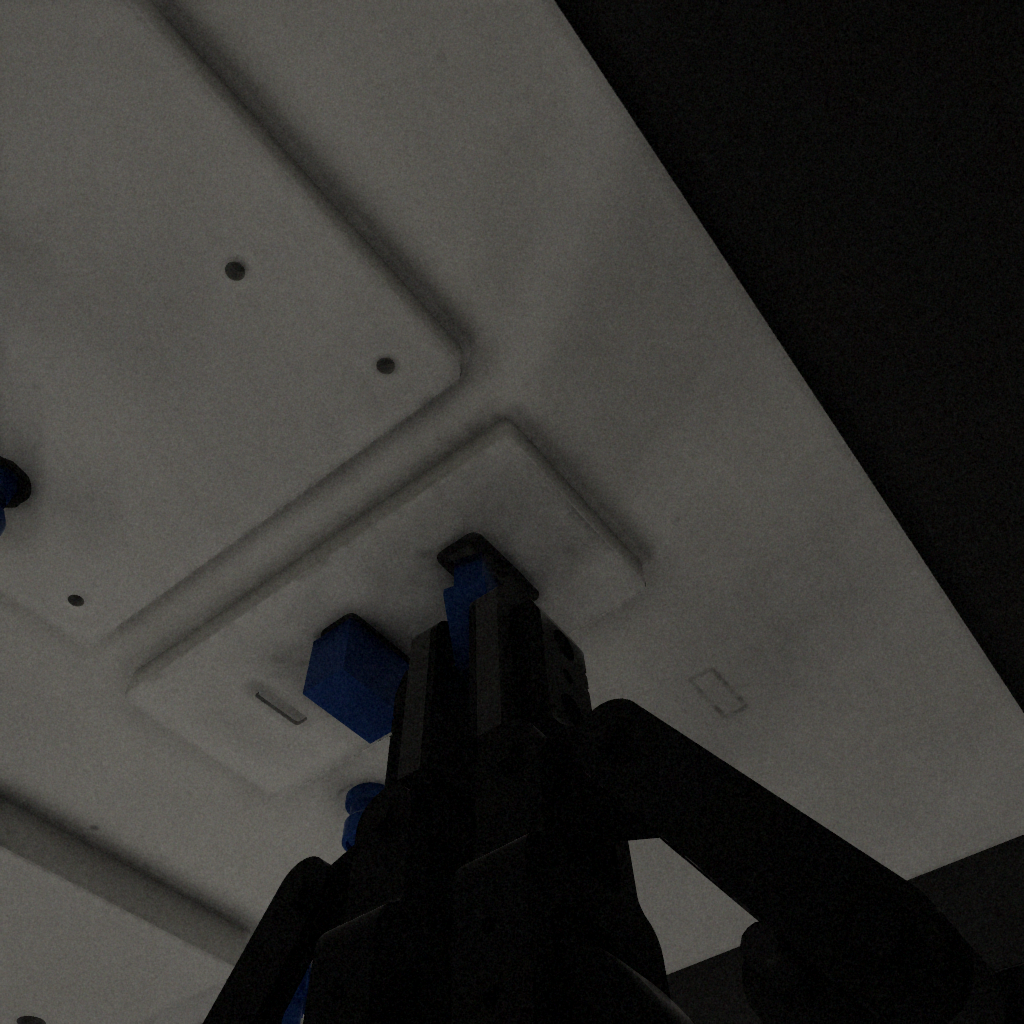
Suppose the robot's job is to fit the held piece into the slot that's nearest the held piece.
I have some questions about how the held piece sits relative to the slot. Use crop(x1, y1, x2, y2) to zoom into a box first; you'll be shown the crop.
crop(430, 520, 560, 650)
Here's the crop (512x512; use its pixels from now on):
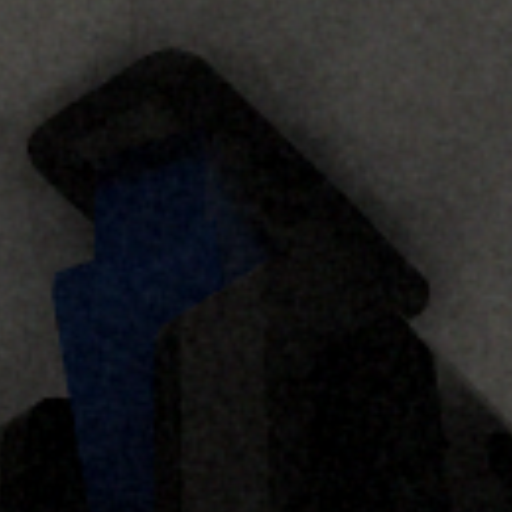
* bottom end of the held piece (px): (218,255)
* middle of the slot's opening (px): (233,223)
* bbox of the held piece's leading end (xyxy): [95, 120, 336, 382]
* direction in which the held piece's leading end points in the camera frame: [-0.03, -0.59, 0.80]
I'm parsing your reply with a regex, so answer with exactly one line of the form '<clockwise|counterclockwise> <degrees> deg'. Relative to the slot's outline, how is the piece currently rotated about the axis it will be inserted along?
clockwise 14.4 deg
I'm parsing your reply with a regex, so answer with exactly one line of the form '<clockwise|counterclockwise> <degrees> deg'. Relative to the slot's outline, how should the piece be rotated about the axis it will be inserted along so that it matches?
counterclockwise 14.4 deg
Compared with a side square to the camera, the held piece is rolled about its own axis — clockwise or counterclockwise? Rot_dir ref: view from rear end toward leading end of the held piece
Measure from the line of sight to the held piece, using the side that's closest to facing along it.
counterclockwise
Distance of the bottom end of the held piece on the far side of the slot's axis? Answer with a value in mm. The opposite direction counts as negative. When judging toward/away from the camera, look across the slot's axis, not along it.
2.0
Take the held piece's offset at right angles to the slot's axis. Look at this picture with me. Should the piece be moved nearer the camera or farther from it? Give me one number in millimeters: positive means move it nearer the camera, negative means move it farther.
+2.0 mm
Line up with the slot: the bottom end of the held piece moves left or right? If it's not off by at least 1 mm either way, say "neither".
neither
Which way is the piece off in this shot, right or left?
It's off to the left.
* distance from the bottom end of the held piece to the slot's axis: 2.1 mm
